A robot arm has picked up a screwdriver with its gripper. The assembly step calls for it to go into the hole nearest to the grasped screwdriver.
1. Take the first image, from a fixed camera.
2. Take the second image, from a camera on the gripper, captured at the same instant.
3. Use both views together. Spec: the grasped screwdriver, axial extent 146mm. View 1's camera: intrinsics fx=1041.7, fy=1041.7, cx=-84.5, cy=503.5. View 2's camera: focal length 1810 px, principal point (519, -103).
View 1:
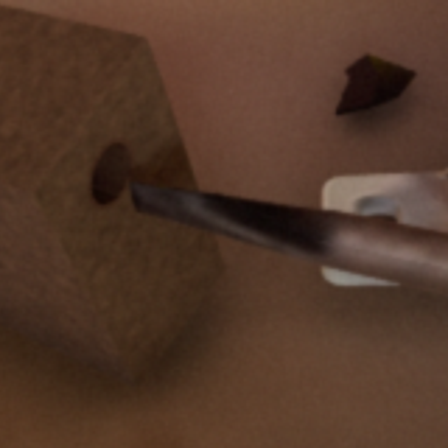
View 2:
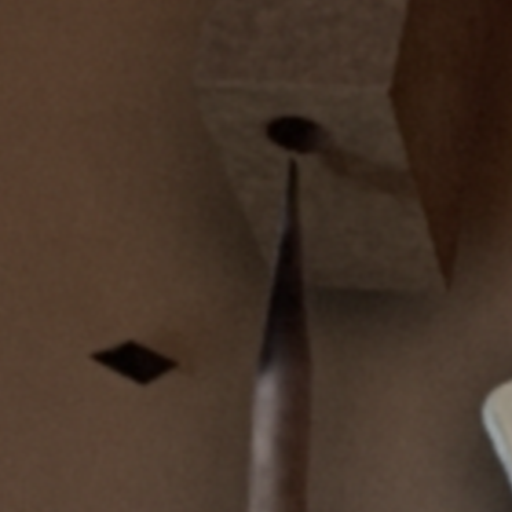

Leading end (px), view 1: (133, 196)
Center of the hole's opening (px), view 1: (111, 174)
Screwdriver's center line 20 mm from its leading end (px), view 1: (338, 240)
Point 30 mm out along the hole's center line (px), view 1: (407, 270)
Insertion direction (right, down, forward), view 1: [-0.68, -0.44, 0.59]
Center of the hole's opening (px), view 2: (298, 135)
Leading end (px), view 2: (294, 168)
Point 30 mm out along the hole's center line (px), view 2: (225, 453)
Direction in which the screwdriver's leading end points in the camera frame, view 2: [-0.03, -0.79, 0.61]
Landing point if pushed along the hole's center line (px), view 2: (298, 146)
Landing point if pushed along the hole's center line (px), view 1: (114, 190)

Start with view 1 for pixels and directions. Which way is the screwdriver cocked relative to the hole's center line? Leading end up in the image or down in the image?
Down

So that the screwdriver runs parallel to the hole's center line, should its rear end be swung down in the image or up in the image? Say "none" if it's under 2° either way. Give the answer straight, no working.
Down

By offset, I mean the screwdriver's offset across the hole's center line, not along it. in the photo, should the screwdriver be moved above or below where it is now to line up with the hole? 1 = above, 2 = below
1

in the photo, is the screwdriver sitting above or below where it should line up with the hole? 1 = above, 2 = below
2

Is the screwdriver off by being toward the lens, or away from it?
Away from the lens, 1 mm.

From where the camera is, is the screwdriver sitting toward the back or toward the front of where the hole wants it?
back

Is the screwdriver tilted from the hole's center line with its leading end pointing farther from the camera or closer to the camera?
Closer

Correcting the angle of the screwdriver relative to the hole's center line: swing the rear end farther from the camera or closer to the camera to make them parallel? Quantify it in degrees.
Closer, 7°

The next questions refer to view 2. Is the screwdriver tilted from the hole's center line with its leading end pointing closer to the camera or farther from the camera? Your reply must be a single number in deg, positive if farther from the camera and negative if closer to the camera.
-1

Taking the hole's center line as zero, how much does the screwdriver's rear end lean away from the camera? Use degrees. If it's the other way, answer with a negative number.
1
